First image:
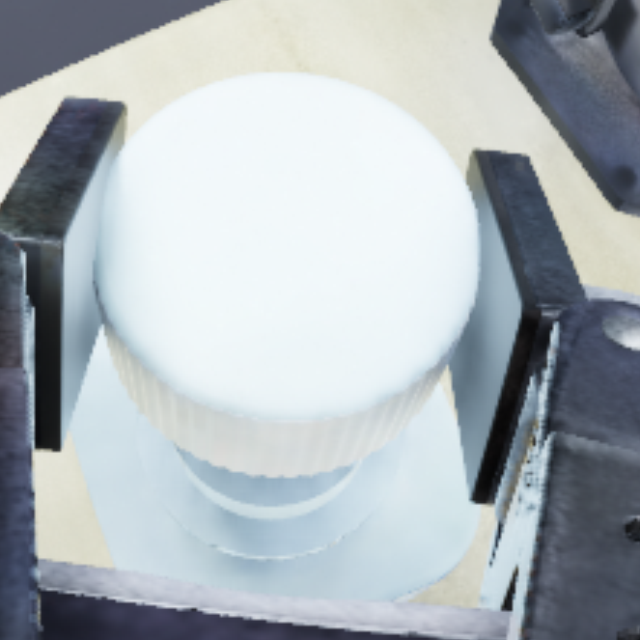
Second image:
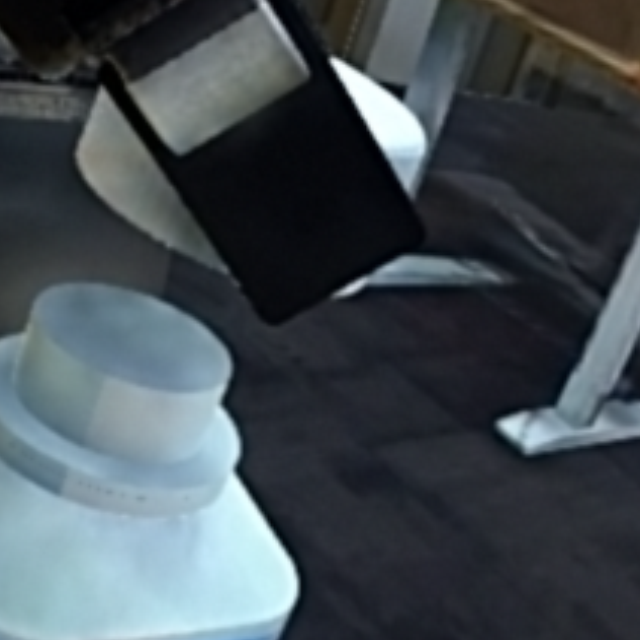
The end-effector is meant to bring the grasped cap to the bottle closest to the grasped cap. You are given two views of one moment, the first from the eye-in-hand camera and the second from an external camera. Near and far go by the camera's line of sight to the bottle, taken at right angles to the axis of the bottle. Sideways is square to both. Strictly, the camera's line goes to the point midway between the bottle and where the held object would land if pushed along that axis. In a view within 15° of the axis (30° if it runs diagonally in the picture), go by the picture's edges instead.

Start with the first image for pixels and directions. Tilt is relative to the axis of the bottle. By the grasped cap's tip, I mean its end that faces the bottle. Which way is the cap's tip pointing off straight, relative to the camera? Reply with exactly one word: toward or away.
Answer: toward
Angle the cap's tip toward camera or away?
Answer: away
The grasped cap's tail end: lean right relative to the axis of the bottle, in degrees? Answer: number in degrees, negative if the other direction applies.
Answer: 2
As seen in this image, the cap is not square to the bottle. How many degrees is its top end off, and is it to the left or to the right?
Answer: 2 degrees, to the right
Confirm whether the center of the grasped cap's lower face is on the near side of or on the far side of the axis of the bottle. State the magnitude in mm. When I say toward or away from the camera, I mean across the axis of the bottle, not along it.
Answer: far side, 5.8 mm
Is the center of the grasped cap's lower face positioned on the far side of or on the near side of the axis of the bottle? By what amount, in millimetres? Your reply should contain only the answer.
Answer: far side, 5.8 mm
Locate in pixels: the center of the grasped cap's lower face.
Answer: (278, 309)
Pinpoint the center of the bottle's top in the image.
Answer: (271, 402)
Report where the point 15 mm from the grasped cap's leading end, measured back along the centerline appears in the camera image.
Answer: (285, 253)
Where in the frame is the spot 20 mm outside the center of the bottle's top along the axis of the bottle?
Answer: (272, 357)
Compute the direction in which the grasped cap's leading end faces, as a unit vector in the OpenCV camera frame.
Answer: [-0.02, 0.38, 0.92]
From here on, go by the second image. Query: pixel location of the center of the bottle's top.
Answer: (134, 335)
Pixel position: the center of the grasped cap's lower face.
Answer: (223, 210)
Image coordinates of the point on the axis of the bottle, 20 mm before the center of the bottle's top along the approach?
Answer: (179, 200)
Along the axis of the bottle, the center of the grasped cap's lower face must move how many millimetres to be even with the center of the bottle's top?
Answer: 20.3 mm
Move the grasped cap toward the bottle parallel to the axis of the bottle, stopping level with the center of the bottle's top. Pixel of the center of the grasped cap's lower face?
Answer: (174, 346)
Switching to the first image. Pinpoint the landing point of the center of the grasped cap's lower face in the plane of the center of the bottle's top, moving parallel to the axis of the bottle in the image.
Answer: (276, 360)
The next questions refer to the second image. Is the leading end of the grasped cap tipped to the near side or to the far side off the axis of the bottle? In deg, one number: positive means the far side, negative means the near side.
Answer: 0
